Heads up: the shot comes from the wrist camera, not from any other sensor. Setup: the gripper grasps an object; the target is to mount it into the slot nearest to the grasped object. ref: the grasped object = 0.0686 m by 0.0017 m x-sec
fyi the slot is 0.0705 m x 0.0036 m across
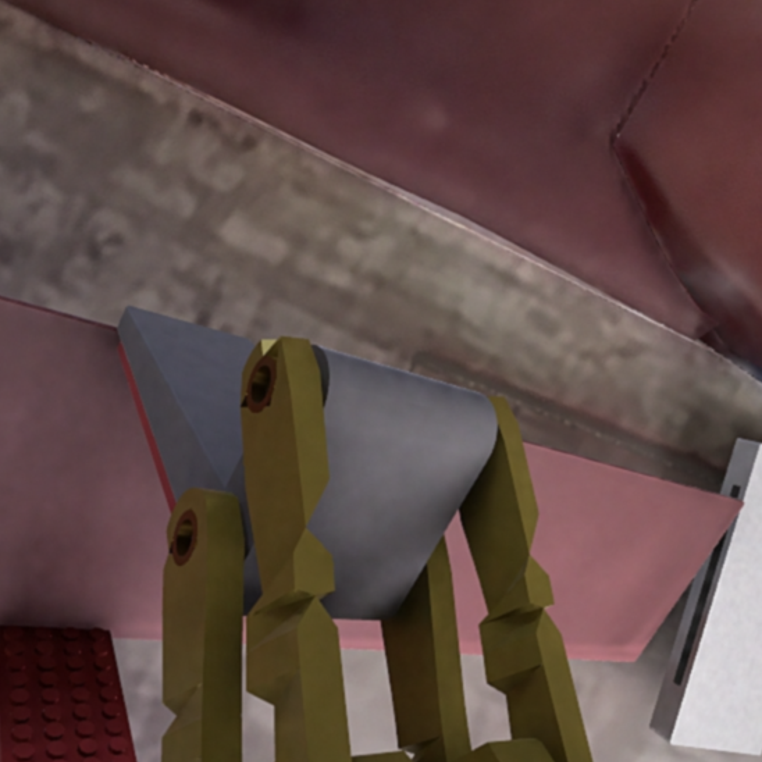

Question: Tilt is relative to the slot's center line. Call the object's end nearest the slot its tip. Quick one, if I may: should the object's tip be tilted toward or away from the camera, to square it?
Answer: Toward
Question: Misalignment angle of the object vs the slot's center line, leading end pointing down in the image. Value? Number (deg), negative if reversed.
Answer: -3
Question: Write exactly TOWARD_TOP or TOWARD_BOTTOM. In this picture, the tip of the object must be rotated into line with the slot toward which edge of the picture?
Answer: TOWARD_BOTTOM
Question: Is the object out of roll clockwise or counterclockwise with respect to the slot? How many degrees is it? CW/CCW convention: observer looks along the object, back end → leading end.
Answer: Clockwise, 22°
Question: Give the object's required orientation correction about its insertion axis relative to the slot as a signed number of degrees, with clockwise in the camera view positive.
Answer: -22°
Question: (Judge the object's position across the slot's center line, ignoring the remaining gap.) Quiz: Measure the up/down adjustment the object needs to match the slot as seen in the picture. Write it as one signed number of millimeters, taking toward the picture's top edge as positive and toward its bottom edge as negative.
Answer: +1.7 mm
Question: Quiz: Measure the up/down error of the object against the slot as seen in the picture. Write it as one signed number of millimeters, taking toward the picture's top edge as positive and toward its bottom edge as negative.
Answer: -1.7 mm
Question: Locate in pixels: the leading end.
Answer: (687,583)
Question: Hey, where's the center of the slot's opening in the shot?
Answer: (707,583)
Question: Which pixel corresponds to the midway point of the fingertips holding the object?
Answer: (110,486)
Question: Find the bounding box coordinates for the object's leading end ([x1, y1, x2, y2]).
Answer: [632, 501, 746, 661]
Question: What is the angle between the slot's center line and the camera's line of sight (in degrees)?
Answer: 44°
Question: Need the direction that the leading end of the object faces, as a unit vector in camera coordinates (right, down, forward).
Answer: [0.74, 0.25, 0.62]
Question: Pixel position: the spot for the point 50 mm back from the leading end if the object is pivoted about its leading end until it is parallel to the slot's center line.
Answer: (570,553)
